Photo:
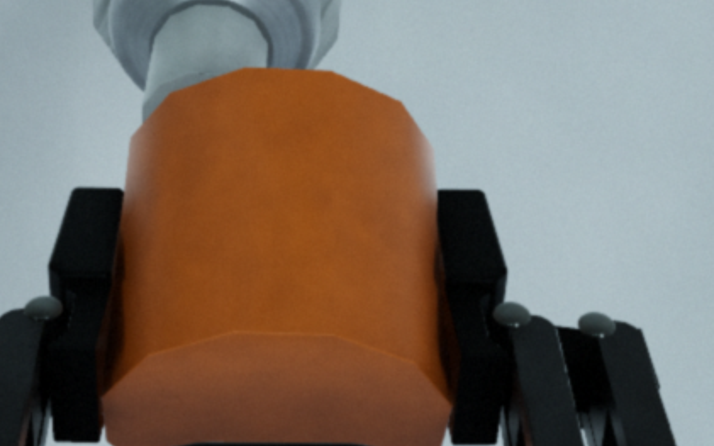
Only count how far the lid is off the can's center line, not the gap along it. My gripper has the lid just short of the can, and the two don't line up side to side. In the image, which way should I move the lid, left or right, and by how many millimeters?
Left, 12 mm
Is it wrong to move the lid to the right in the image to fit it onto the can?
Yes
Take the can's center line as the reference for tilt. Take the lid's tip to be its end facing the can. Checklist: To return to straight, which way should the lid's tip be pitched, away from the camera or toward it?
The tip should be pitched 14° away from the camera.
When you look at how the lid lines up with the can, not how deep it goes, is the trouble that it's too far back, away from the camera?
No
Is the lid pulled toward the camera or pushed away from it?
pulled
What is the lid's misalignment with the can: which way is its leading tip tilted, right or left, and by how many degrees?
Left, 2 degrees
